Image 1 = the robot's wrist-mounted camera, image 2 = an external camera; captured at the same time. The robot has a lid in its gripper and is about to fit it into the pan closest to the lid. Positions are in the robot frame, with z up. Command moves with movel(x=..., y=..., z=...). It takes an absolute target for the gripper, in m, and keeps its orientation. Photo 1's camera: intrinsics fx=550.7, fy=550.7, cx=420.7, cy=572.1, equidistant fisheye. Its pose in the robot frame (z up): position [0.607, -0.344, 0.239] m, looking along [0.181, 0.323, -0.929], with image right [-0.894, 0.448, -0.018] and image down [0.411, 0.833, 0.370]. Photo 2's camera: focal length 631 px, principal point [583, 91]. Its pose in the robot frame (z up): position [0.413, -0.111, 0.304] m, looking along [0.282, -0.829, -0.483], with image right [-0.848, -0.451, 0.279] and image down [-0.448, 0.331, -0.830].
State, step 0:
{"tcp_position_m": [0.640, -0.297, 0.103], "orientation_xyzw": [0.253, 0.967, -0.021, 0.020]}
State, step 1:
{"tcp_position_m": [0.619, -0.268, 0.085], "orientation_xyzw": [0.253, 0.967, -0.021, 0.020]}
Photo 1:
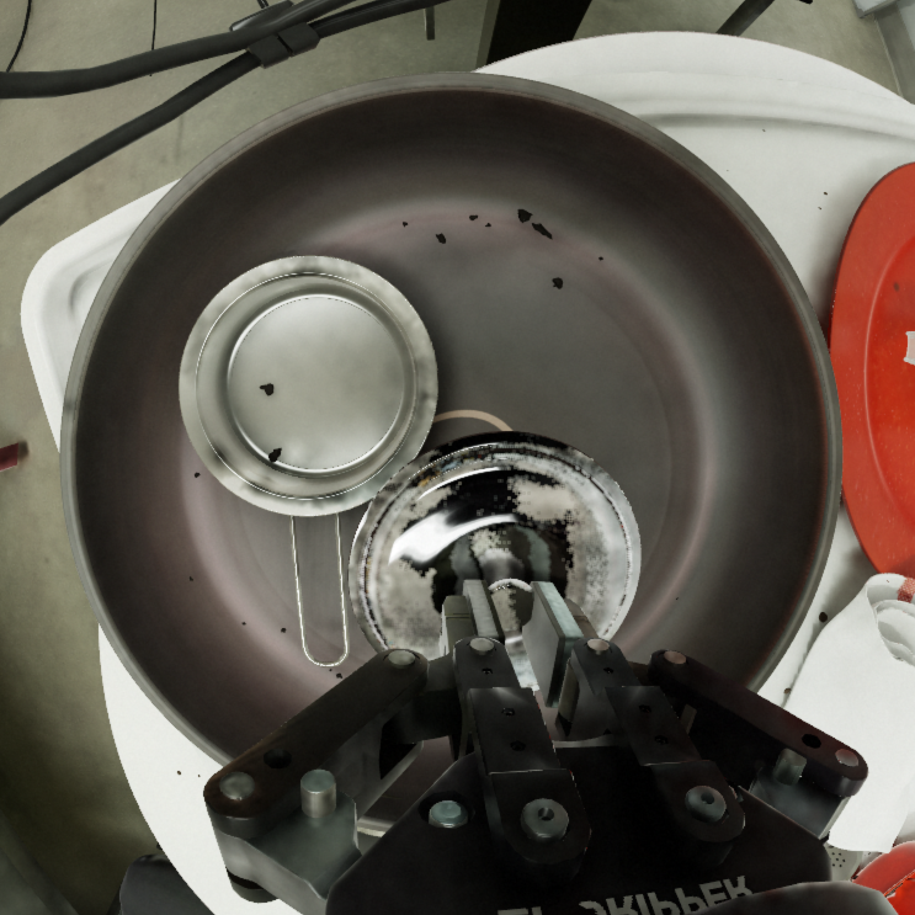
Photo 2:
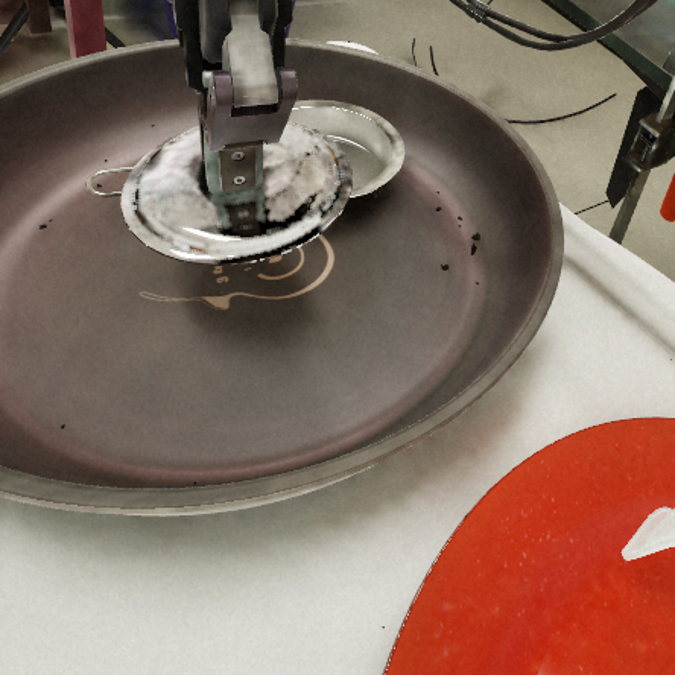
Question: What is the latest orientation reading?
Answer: [0.253, 0.967, -0.021, 0.020]
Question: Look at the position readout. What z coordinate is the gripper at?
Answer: 0.085
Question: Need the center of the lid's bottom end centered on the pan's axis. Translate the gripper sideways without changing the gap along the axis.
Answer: movel(x=0.621, y=-0.288, z=0.085)
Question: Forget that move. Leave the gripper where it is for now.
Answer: movel(x=0.619, y=-0.268, z=0.085)
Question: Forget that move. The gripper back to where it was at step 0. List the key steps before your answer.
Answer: Now at [0.619, -0.268, 0.085]
Move by [0.021, -0.029, 0.018]
x: 0.619 + 0.021 = 0.640
y: -0.268 - 0.029 = -0.297
z: 0.085 + 0.018 = 0.103
Answer: movel(x=0.640, y=-0.297, z=0.103)
